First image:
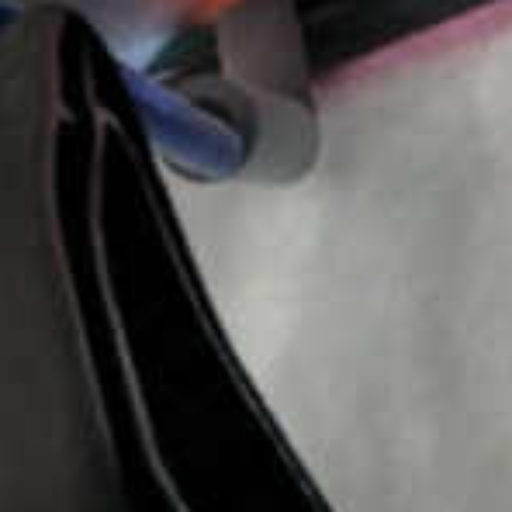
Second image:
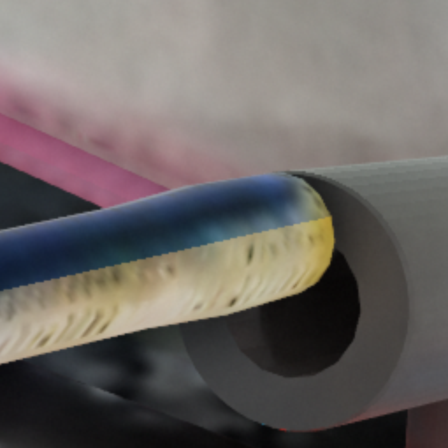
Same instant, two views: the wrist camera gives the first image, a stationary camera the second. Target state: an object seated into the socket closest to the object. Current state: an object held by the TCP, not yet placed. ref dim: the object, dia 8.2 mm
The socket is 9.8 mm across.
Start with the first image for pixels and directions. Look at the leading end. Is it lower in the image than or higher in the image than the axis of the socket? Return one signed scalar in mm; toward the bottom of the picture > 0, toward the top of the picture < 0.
3

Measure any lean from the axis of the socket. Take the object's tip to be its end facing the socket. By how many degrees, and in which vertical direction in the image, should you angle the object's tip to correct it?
7° up

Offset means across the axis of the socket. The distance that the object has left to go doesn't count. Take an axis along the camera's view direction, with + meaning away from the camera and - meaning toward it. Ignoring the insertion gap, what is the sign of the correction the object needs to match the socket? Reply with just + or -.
+

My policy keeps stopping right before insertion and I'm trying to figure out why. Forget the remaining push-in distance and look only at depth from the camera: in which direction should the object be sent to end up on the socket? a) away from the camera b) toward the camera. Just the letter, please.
a

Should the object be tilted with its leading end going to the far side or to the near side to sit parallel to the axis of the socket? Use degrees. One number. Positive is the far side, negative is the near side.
-1
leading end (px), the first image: x=216, y=151
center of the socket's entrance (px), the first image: x=204, y=128
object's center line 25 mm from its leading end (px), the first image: x=162, y=120
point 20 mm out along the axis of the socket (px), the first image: x=155, y=118
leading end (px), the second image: x=281, y=233
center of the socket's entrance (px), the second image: x=291, y=302
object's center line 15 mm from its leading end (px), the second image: x=152, y=262
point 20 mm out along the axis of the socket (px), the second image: x=147, y=327
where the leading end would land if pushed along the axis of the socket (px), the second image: x=292, y=232
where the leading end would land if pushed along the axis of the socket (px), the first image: x=220, y=152
